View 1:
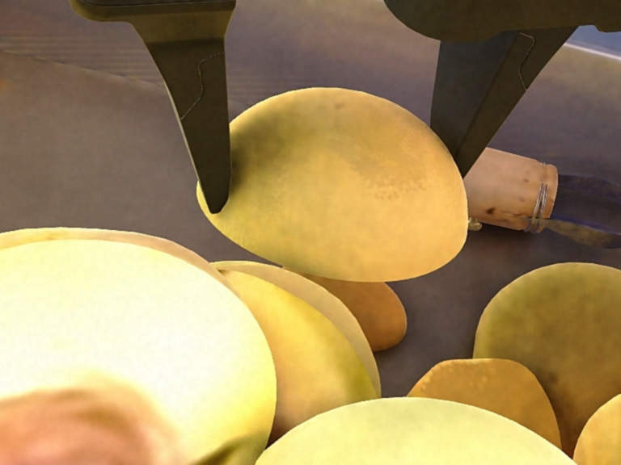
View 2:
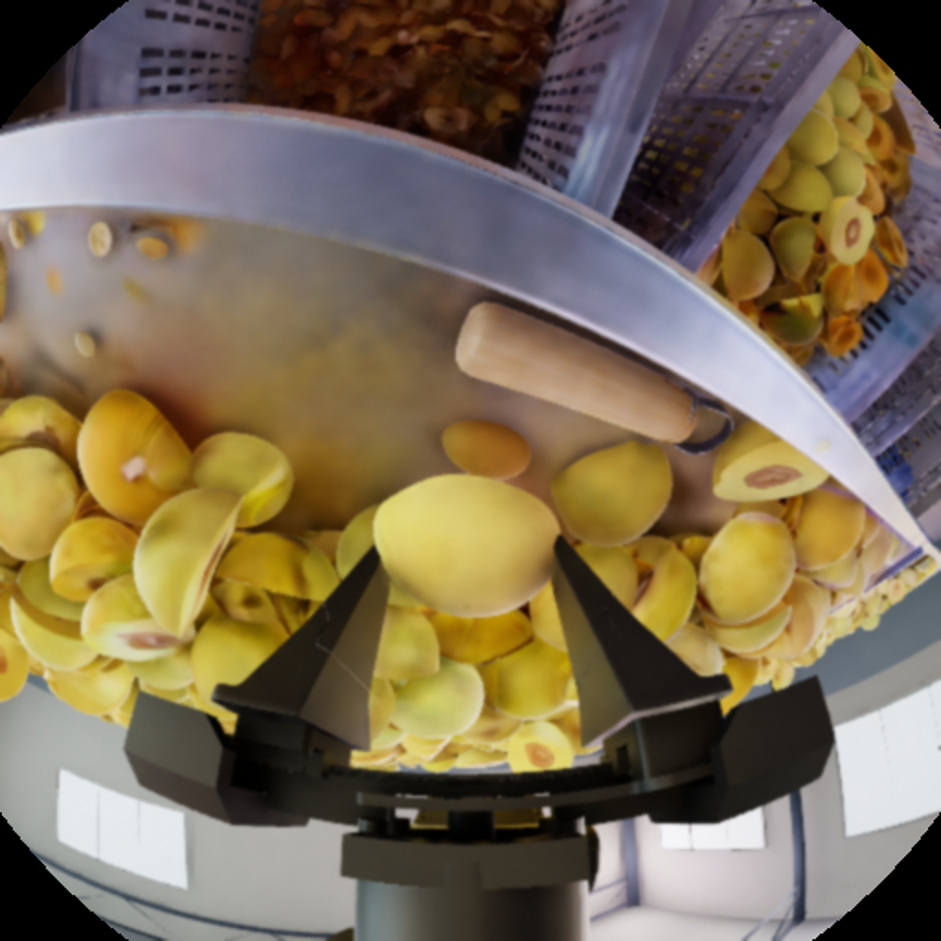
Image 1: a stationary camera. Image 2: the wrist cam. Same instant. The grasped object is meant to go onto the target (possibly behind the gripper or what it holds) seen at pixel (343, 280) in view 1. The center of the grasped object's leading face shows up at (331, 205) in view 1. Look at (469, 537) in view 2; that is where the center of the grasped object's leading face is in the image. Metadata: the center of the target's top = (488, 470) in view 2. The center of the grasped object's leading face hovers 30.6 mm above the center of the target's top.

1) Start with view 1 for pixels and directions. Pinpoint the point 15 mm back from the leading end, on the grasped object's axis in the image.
(339, 157)
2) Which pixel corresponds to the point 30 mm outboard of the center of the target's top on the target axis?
(365, 204)
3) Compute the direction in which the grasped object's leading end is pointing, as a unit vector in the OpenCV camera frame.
[-0.12, 0.78, 0.61]
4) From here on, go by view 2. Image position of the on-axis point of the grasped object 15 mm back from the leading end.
(470, 571)
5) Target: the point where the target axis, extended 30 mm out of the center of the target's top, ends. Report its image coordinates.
(494, 533)
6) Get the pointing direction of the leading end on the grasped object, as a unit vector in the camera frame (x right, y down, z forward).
[-0.03, -0.69, 0.73]
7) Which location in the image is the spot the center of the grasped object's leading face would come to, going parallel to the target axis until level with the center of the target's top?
(466, 471)
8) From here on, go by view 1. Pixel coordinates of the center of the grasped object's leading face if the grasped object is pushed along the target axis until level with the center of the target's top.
(312, 284)
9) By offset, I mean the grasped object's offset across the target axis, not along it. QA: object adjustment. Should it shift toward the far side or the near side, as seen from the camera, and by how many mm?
Far side, 4.5 mm
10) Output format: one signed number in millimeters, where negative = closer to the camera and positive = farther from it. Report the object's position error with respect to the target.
-4.5
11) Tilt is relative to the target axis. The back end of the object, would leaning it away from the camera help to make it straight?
No
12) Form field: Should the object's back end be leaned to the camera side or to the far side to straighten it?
The back end should be leaned 6.8° to the camera side.
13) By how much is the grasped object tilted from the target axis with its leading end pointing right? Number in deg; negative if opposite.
3.8
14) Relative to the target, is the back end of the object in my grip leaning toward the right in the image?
No
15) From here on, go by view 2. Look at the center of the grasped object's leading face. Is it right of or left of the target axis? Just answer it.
left
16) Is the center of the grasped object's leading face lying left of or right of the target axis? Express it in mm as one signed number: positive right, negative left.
-9.4
